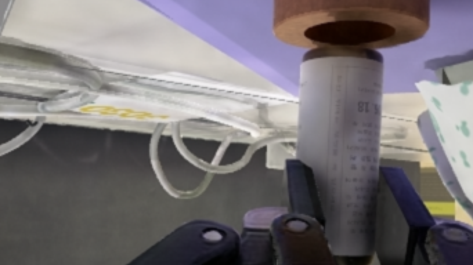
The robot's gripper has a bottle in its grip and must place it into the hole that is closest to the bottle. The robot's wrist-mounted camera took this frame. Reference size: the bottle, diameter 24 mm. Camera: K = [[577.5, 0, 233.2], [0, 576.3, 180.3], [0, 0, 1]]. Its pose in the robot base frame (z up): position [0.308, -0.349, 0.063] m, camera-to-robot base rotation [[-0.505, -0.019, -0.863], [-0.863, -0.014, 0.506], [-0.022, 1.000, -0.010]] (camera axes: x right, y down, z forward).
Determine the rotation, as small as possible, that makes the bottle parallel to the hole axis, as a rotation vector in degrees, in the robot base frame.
[2, -1, 0]
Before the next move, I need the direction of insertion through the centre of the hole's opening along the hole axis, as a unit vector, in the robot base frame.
[0.00, 0.00, -1.00]
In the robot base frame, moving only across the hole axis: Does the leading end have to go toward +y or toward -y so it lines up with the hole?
-y
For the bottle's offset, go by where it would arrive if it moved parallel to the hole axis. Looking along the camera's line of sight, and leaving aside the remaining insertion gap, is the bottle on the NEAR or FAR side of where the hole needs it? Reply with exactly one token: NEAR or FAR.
FAR
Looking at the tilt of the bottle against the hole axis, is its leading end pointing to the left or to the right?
right
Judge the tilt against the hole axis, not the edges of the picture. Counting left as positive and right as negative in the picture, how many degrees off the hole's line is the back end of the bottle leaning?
1.7°
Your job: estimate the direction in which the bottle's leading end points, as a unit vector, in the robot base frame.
[-0.02, -0.03, -1.00]
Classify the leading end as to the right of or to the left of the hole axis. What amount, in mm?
1.7 mm left
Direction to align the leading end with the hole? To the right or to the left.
right
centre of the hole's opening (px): (349, 33)
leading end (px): (342, 53)
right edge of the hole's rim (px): (395, 31)
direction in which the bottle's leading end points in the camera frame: [0.05, -1.00, 0.01]
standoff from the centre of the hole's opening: 4.2 mm
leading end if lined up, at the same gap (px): (348, 48)
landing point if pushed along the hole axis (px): (342, 39)
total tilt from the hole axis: 1.8 degrees
